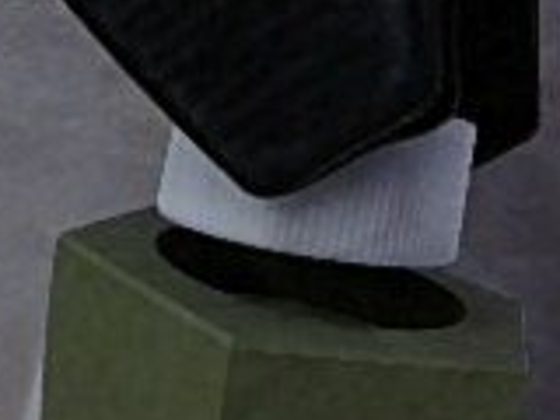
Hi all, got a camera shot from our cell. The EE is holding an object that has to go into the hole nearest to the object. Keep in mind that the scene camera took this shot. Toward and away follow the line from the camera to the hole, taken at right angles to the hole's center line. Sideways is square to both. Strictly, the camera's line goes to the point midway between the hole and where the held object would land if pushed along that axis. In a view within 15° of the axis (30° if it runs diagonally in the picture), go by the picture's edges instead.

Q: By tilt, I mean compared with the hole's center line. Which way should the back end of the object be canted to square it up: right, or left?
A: It should be canted right.

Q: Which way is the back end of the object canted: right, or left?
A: It's canted left.

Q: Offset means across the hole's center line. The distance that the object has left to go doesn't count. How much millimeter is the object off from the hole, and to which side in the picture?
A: 1 mm to the left

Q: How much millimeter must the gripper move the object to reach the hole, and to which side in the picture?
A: 1 mm to the right

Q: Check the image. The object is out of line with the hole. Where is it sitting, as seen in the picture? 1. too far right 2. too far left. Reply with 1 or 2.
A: 2

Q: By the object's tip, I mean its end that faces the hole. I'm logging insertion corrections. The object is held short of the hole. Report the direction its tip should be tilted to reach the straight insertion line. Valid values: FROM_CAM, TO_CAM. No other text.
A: FROM_CAM

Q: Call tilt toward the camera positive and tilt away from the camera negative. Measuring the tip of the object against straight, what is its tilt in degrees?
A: +3°
